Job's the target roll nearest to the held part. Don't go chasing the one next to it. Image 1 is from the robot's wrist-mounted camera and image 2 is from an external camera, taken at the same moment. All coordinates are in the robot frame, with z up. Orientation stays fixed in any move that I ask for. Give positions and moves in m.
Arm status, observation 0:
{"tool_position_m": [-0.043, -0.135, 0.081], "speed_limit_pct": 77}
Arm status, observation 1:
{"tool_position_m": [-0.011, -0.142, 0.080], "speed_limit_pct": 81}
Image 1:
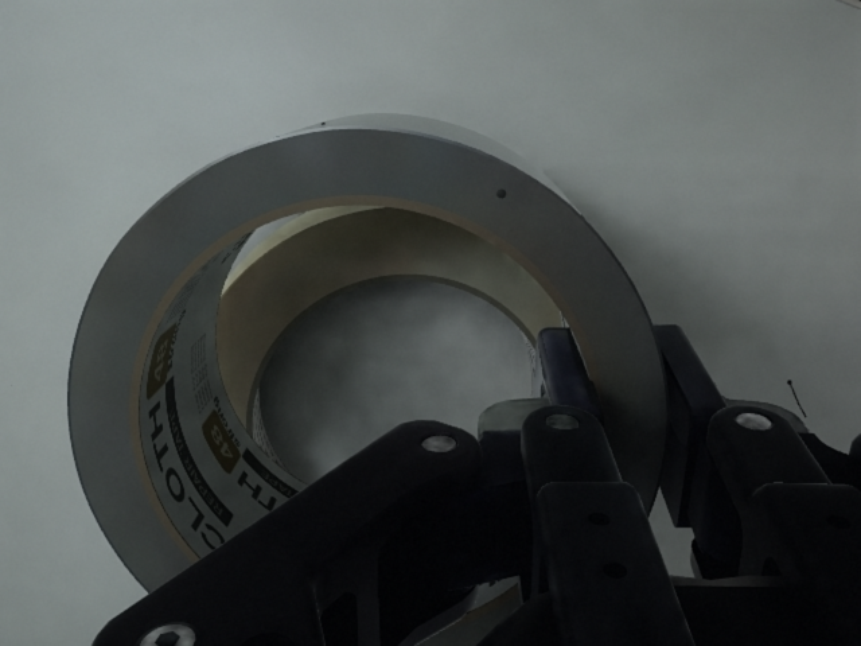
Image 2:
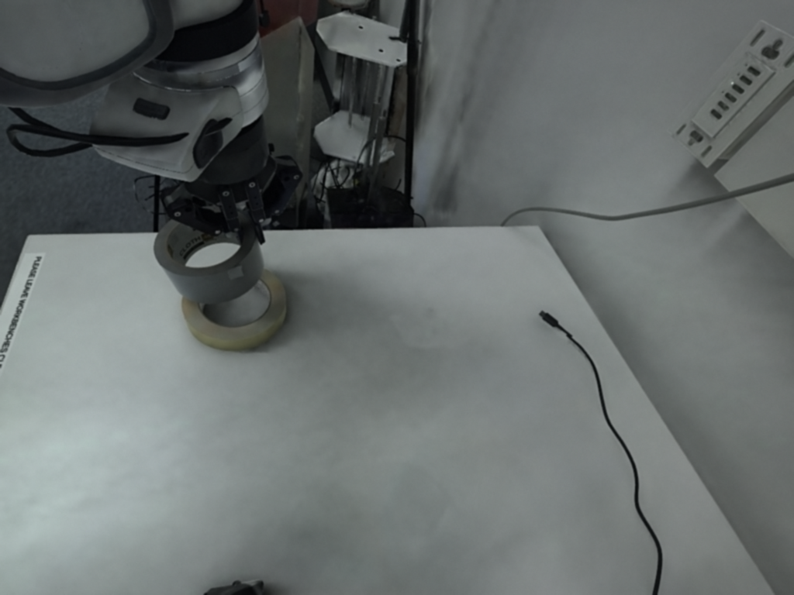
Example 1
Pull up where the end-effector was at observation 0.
[-0.043, -0.135, 0.081]
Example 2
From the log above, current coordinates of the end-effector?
[-0.011, -0.142, 0.080]
